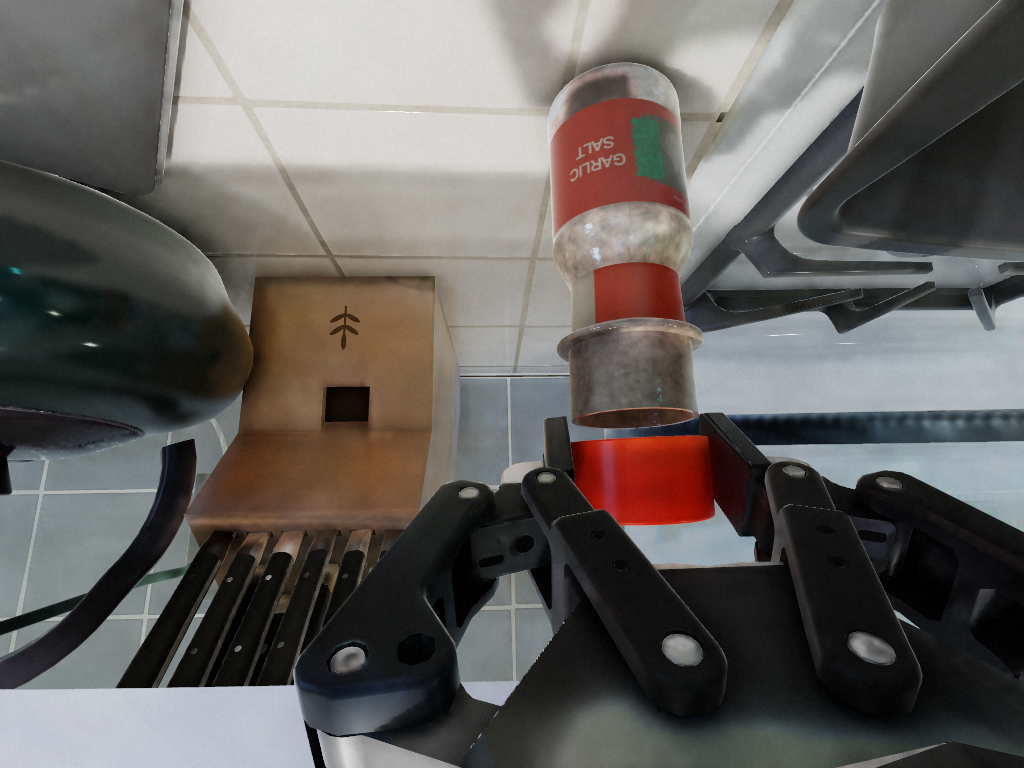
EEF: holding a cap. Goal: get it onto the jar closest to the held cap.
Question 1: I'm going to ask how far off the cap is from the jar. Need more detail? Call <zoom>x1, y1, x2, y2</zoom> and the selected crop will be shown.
<zoom>520, 370, 730, 580</zoom>
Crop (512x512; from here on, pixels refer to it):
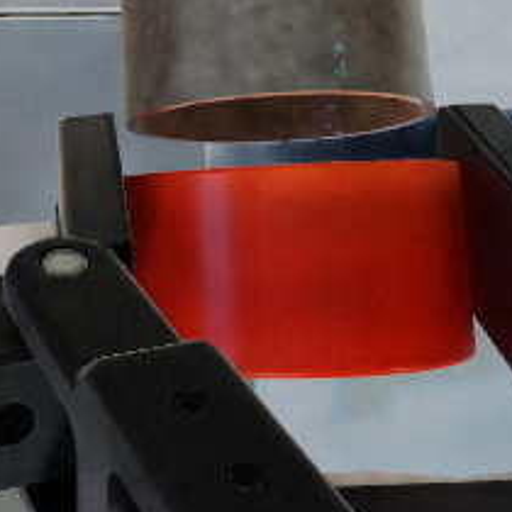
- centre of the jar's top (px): (277, 120)
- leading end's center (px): (280, 170)
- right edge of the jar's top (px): (437, 111)
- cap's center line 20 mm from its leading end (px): (293, 330)
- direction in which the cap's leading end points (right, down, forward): [-0.04, -0.99, 0.15]
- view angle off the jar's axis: 81°
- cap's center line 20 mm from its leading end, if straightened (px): (292, 331)
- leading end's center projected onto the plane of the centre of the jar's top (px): (277, 127)
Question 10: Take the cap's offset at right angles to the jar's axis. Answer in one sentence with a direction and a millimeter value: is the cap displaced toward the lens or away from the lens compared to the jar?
It is displaced 6 mm away from the lens.
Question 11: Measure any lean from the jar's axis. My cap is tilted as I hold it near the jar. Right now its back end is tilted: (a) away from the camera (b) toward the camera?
a
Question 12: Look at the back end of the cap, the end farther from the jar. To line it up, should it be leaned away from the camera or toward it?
Toward it
